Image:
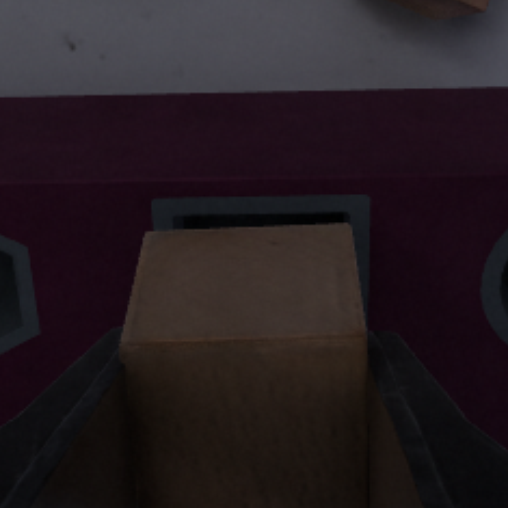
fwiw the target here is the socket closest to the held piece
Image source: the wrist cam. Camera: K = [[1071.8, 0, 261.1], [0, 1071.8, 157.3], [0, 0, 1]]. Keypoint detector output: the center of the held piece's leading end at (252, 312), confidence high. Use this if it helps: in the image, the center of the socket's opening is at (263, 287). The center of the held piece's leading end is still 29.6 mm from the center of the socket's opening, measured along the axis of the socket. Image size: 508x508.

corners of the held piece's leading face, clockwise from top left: (144, 229), (351, 221), (354, 389), (162, 396)
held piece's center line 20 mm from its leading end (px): (250, 393)
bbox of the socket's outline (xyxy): [172, 212, 349, 357]
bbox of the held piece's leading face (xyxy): [144, 221, 354, 396]
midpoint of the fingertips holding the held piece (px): (250, 313)
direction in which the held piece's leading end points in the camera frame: [0.01, -0.41, 0.91]
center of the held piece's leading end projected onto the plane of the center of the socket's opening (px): (256, 214)
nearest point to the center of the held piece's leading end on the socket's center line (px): (261, 392)

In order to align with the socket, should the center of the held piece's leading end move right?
yes

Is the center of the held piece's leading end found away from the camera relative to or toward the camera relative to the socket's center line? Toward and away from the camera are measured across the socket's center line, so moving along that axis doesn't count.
toward

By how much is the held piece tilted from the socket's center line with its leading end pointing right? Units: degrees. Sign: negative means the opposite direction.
0

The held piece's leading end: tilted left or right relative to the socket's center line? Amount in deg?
0 deg

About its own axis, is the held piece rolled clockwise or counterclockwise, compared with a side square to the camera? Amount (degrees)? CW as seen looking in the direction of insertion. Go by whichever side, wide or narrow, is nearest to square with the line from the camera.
5 deg counterclockwise

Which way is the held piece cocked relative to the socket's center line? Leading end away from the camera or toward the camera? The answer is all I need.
away
